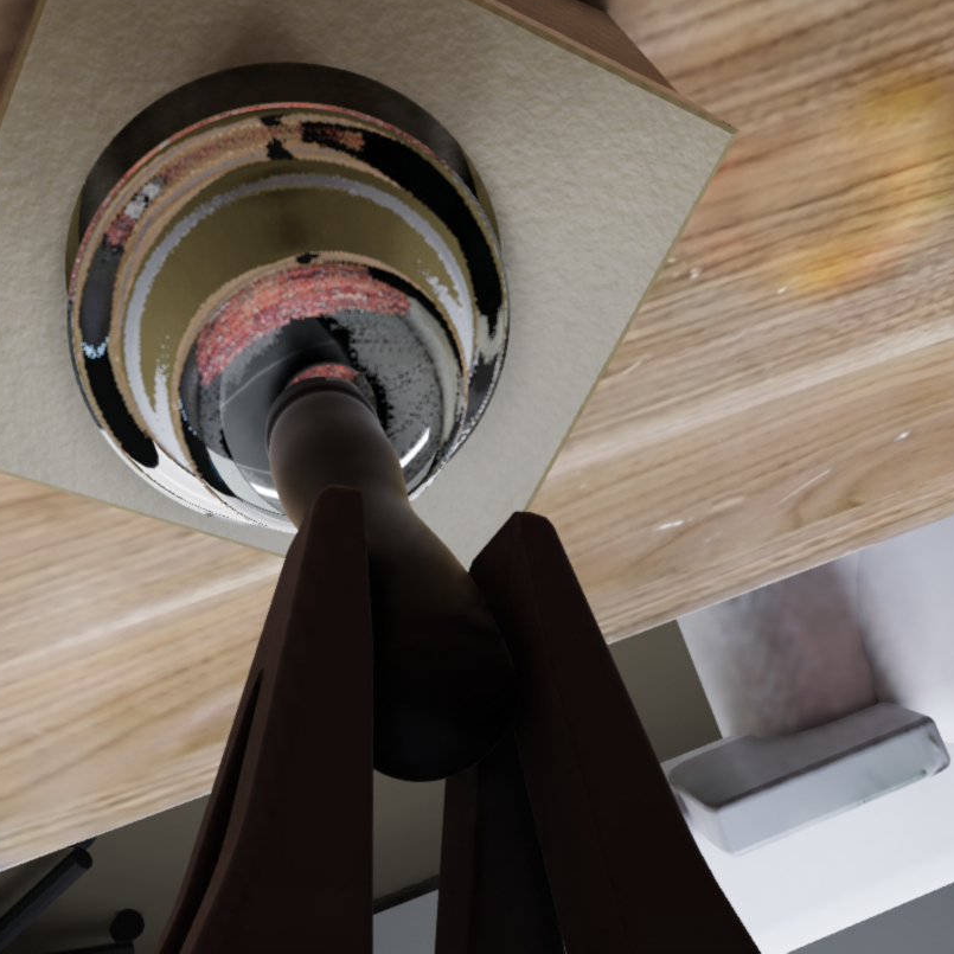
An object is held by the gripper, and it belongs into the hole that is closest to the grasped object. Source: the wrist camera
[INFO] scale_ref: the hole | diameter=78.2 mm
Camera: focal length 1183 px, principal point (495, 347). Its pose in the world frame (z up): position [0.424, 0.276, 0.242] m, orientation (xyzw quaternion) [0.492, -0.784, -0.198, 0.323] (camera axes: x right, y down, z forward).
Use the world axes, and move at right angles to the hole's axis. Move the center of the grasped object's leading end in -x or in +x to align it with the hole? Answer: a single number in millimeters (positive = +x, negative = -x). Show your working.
Move right ≈ -0.1 mm, along [-0.33, -0.94, 0.11]
Move away from the camera ≈ -4.1 mm, along [-0.89, 0.35, 0.29]
x: -0.1 × -0.33 + -4.1 × -0.89 = 3.7 mm
So: 3.7
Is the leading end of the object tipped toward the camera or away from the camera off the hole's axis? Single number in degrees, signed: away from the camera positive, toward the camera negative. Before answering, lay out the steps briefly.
If it were straight, the object would be seen about 22° from end-on
It's seen about 14° from end-on
Its rear end leans 22 - 14 = 8° toward the camera, so its leading end points away from the camera
So: 8
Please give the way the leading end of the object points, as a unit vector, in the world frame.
[-0.42, 0.09, -0.90]
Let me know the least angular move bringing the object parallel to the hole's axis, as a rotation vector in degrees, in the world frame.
[-5, -7, 2]
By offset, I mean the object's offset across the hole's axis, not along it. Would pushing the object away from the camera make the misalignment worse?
Yes
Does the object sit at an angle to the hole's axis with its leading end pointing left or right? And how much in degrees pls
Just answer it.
3° left
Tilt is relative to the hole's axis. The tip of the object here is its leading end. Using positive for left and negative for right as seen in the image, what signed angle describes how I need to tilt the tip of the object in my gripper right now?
-3°
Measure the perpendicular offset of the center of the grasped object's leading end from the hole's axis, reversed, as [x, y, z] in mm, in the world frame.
[3.7, -1.4, -1.2]
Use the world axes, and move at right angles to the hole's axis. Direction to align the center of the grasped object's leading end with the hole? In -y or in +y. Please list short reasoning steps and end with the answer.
Move right ≈ -0.1 mm, along [-0.33, -0.94, 0.11]
Move away from the camera ≈ -4.1 mm, along [-0.89, 0.35, 0.29]
y: -0.1 × -0.94 + -4.1 × 0.35 = -1.3 mm
So: -y
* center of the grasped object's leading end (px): (298, 322)
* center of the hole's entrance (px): (291, 279)
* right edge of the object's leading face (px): (507, 293)
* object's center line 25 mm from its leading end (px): (310, 360)
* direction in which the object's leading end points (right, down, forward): [-0.23, -0.26, 0.94]
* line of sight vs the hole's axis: 20°
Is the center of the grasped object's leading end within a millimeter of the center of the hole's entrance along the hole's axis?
no
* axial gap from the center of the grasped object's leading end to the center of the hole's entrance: 10.8 mm
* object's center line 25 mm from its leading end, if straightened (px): (306, 383)
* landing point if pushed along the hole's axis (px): (294, 300)
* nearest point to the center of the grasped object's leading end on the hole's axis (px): (294, 300)
